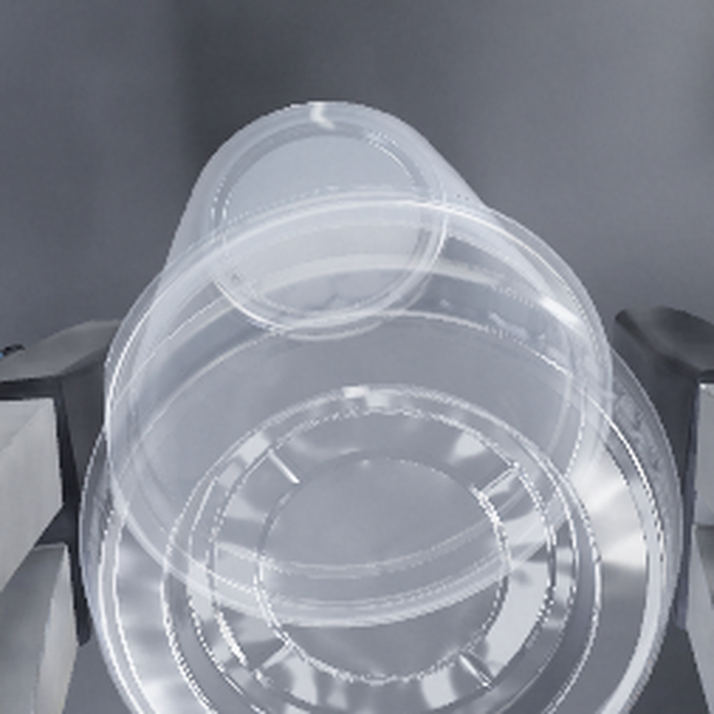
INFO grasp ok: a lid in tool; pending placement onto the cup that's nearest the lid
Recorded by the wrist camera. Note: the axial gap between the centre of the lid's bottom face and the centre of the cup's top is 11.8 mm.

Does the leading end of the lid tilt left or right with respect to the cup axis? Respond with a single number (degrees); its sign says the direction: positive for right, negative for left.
4.8

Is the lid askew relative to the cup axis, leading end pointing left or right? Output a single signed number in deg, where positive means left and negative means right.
-4.8

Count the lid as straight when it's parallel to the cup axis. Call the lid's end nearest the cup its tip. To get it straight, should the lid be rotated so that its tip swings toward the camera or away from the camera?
Toward the camera

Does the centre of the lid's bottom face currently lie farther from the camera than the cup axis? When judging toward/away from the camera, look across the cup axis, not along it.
Yes

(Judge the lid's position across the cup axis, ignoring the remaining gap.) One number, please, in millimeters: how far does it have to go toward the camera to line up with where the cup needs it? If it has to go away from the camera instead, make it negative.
+2.5 mm

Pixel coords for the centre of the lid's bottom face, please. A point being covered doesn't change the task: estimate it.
(382, 539)

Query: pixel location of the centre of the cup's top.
(361, 425)

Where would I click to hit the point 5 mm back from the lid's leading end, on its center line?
(382, 571)

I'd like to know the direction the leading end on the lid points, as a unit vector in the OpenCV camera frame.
[-0.03, -0.21, 0.98]

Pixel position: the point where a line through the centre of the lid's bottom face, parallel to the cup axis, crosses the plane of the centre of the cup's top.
(365, 449)

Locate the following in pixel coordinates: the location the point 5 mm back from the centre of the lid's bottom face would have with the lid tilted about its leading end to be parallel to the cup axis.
(390, 582)
